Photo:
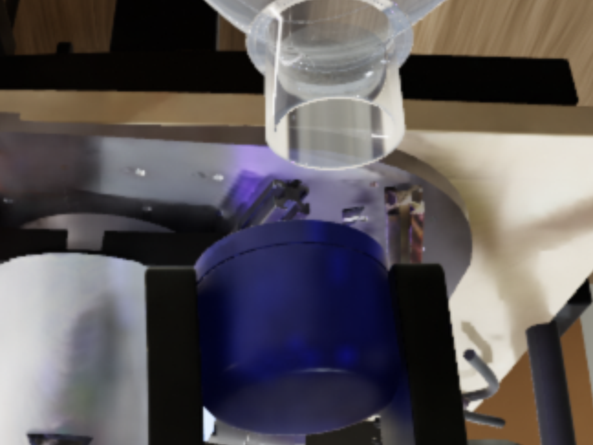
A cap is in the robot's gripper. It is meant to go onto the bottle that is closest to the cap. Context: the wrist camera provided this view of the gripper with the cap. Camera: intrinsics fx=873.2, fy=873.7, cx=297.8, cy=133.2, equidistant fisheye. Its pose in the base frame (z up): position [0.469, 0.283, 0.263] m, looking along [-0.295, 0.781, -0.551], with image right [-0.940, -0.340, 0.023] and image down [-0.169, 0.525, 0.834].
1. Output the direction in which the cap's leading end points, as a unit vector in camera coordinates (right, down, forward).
[-0.08, -0.76, 0.64]

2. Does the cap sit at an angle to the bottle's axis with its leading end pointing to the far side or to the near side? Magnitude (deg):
7° to the far side

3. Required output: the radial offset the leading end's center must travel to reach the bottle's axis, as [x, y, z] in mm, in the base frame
[-10.3, 3.5, 0.0]

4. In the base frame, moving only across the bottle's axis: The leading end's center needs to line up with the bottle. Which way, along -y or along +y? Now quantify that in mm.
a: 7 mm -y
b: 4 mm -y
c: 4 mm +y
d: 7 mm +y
c

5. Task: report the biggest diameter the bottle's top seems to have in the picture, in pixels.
141

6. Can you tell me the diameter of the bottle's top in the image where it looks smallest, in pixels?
77

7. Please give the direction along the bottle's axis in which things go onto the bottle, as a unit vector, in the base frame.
[0.00, 0.00, -1.00]

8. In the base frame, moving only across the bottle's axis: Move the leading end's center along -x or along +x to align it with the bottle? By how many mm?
10 mm -x

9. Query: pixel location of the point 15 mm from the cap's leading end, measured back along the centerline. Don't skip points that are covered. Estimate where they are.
[298, 360]

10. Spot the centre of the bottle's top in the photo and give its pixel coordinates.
[335, 133]

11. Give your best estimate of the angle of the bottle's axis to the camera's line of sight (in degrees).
57

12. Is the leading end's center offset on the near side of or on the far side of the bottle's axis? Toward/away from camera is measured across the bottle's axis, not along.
Near side

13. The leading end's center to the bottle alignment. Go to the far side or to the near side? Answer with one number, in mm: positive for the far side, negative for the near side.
7

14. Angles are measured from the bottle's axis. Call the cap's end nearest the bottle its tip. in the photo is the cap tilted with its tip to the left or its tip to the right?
left

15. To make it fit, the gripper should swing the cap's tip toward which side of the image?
Right

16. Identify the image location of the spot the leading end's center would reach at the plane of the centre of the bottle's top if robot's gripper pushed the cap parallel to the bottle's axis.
[287, 112]

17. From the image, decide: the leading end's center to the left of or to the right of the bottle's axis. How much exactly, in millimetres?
8 mm left

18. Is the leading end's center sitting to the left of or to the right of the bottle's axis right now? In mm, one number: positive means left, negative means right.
8

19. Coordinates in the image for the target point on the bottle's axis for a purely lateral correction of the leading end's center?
[343, 290]

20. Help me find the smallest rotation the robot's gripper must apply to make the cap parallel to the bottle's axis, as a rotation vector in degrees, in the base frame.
[-7, 1, 0]

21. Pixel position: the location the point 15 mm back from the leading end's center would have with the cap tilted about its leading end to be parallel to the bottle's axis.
[292, 365]

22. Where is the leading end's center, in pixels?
[290, 274]
